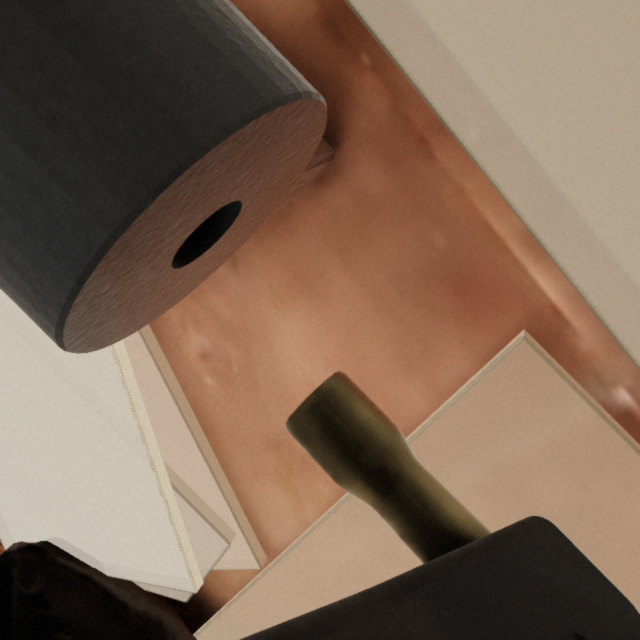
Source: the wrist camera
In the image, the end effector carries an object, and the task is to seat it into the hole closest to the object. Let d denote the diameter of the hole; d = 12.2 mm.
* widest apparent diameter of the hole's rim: 95 px
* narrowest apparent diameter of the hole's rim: 24 px
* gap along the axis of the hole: 24.0 mm
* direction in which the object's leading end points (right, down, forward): [-0.70, -0.69, 0.20]
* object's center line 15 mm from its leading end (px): [400, 488]
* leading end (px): [311, 396]
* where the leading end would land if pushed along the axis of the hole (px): [173, 257]
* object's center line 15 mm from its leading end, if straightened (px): [396, 482]
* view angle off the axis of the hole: 76°
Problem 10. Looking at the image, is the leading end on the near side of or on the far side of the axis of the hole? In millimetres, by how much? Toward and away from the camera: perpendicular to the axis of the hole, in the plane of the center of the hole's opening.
3.7 mm to the near side
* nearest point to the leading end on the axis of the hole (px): [336, 366]
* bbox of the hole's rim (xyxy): [171, 200, 242, 268]
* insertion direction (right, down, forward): [-0.70, -0.71, -0.02]
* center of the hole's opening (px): [207, 235]
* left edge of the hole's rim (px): [173, 268]
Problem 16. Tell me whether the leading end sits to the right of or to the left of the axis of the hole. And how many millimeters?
5.0 mm left
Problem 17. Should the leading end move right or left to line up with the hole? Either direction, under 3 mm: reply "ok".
right
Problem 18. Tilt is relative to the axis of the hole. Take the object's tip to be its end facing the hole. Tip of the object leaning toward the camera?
No
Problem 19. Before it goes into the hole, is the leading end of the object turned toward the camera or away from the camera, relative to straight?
away
